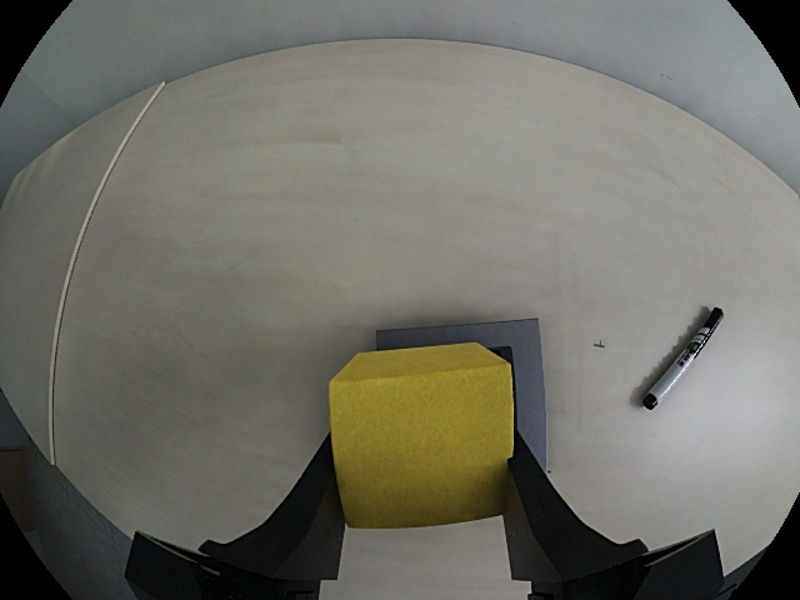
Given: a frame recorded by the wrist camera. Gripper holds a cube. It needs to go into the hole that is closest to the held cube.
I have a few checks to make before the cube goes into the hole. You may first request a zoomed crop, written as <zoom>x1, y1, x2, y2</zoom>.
<zoom>300, 230, 640, 570</zoom>
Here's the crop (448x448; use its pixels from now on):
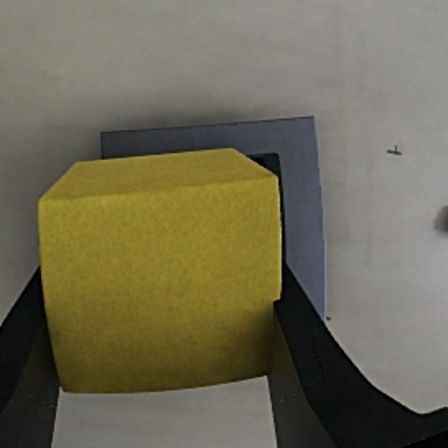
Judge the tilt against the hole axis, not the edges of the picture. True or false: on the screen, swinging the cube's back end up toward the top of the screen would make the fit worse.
False
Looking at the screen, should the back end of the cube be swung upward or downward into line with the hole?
upward
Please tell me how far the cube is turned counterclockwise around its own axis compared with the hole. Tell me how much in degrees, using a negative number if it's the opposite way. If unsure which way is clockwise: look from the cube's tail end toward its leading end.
2
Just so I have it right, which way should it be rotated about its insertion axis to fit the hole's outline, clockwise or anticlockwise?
Clockwise
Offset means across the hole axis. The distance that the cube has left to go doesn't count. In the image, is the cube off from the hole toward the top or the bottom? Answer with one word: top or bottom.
top
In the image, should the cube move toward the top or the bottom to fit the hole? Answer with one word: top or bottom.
bottom
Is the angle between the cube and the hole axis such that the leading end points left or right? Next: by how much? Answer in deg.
Left, 1 deg
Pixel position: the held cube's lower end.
[159, 231]
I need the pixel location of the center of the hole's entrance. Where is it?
[213, 230]
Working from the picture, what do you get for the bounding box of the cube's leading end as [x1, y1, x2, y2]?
[71, 146, 240, 303]
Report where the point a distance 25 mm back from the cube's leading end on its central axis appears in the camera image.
[161, 256]
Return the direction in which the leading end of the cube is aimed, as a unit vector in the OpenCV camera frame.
[0.04, 0.01, 1.00]
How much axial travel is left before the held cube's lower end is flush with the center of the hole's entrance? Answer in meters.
Hard to tell when looking along the axis: about 0.0090 to 0.0290 m. A side view would settle it.
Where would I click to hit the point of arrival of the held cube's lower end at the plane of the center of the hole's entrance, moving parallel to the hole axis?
[159, 225]
